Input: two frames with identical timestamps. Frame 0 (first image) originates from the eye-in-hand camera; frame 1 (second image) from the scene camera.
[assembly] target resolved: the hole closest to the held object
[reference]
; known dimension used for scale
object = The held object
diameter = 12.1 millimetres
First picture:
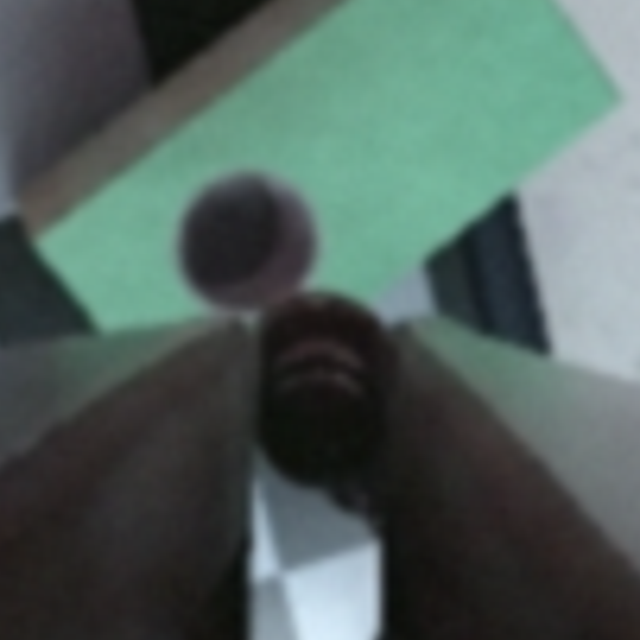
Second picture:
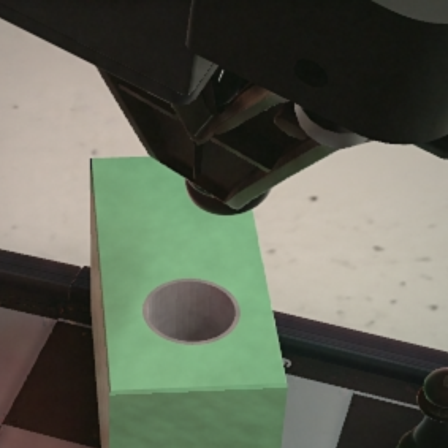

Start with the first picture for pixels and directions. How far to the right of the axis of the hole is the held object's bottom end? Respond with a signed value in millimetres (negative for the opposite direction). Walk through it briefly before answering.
Leading end at (318, 367), hole at (248, 245)
Gap along the axis ≈ 26.9 mm
Pushed straight in, it lands at (244, 299)
Its miss has a component of 3.2 px to the left
Scale that way ≈ 10.12 px/mm
Offset = 3.2 / 10.12 = 0.3 mm
So: -0.3

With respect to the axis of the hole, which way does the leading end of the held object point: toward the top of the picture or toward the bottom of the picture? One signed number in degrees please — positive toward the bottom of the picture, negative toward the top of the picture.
2

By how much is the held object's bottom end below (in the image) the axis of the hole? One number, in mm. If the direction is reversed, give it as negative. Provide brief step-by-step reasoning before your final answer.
Leading end at (318, 367), hole at (248, 245)
Gap along the axis ≈ 26.9 mm
Pushed straight in, it lands at (244, 299)
Its miss has a component of 54.5 px toward the bottom of the picture
Scale that way ≈ 10.21 px/mm
Offset = 54.5 / 10.21 = 5.3 mm
So: 5.3

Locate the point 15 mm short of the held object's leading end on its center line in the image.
(318, 413)

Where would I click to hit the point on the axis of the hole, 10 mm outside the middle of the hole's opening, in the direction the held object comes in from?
(272, 262)

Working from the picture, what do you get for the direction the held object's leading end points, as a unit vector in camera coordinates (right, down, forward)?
[0.12, -0.04, 0.99]

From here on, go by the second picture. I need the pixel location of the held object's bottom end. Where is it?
(230, 182)

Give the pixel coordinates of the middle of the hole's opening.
(191, 310)

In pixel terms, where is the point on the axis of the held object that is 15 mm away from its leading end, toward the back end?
(216, 108)

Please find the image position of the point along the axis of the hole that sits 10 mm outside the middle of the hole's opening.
(193, 260)

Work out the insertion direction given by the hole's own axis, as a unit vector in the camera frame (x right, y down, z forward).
[-0.02, 0.73, 0.68]

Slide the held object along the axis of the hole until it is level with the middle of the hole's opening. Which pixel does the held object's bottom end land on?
(220, 325)
